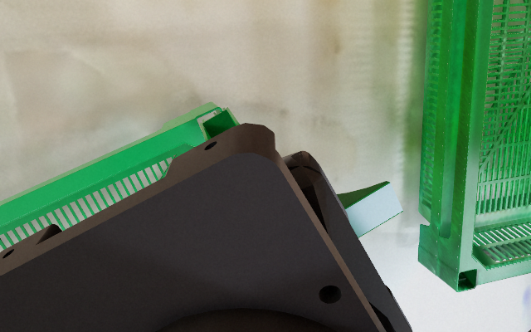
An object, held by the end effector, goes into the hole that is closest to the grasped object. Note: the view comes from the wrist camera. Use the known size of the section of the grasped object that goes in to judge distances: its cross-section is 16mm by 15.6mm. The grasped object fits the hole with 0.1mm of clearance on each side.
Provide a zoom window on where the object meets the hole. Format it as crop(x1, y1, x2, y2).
crop(160, 70, 260, 170)
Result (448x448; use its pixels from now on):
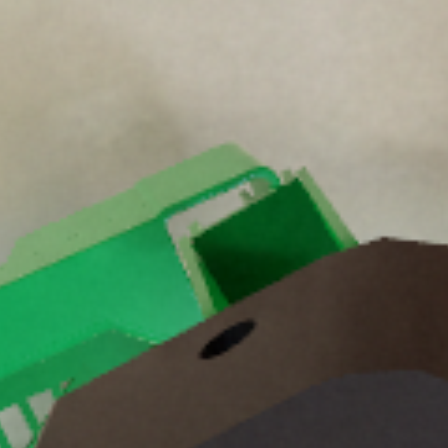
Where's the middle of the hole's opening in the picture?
(237, 247)
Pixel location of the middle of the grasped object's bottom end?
(267, 244)
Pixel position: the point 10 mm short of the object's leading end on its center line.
(276, 262)
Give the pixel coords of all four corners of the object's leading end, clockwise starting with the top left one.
(187, 225), (288, 167), (345, 263), (246, 321)
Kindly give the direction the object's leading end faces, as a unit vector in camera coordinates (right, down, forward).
[-0.21, -0.31, 0.93]
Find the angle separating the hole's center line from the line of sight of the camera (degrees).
15
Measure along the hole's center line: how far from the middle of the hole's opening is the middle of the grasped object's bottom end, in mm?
Unclear when looking along the axis: about 12 to 43 mm. A look from the side would help.
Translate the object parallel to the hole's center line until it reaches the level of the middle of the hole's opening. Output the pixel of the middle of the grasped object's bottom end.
(244, 223)
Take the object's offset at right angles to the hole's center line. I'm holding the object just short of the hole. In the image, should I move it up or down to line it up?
down
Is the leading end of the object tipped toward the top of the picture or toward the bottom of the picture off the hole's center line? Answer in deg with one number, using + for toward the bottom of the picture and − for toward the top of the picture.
-2
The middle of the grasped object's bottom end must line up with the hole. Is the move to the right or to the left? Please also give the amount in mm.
1.1 mm left
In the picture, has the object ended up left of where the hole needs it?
No
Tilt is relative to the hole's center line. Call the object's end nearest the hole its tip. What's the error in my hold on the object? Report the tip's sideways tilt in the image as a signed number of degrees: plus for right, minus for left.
4°
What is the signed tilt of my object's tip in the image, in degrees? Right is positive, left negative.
4°
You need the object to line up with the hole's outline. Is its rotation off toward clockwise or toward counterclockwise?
It's off toward counterclockwise.
